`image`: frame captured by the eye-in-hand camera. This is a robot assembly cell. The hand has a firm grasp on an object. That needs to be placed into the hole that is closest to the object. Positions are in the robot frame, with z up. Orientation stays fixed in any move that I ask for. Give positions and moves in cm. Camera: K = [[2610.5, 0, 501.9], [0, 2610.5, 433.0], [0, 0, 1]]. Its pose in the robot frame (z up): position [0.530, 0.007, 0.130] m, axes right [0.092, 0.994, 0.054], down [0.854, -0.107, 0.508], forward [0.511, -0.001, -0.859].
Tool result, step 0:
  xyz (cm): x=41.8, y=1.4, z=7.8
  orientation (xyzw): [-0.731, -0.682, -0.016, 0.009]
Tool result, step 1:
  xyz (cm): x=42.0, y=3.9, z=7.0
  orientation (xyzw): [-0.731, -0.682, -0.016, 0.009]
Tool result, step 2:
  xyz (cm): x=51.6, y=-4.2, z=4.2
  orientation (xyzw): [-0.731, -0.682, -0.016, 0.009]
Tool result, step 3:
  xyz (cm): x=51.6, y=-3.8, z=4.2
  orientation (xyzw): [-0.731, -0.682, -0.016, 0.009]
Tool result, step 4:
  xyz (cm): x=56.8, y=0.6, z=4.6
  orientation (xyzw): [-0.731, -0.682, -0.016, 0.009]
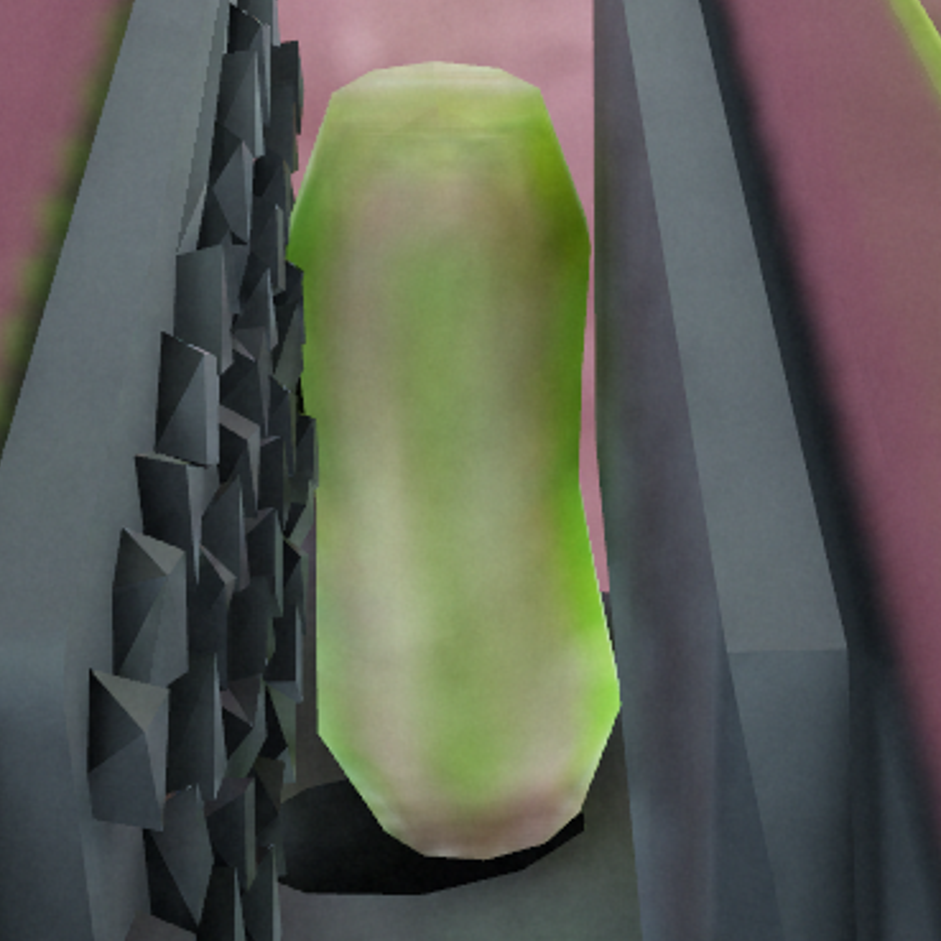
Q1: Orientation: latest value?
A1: [-0.731, -0.682, -0.016, 0.009]

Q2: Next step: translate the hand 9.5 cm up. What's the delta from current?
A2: x=0.0, y=0.0, z=9.5

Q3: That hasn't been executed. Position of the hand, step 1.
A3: x=42.0, y=3.9, z=7.0
